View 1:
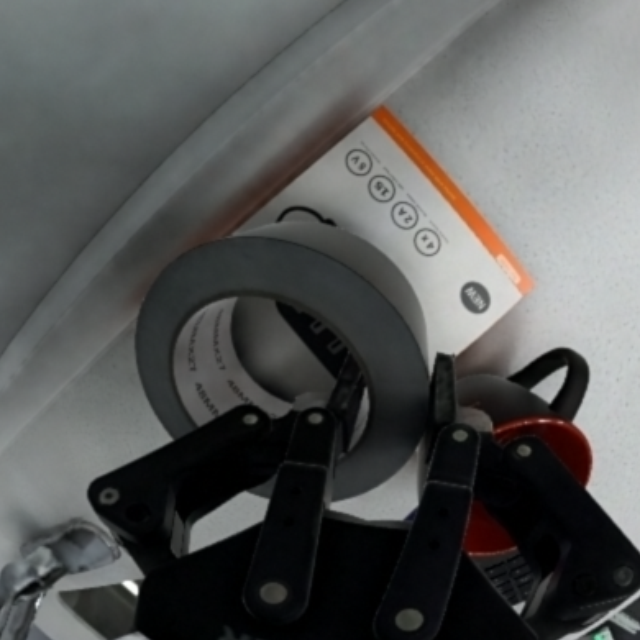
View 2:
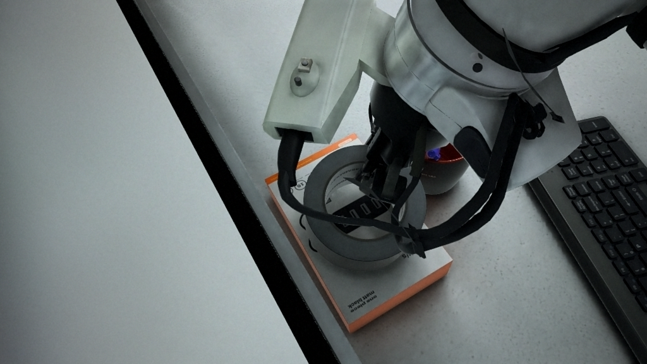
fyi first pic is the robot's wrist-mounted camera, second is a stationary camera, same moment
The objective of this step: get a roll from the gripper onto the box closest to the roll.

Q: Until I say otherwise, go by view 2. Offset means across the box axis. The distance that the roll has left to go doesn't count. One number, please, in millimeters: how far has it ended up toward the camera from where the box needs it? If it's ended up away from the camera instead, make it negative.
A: +7 mm
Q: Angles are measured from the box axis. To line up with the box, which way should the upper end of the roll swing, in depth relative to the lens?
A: Away from the lens
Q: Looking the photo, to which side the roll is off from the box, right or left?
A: Right
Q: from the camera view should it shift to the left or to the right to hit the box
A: to the left
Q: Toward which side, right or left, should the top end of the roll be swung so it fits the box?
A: left
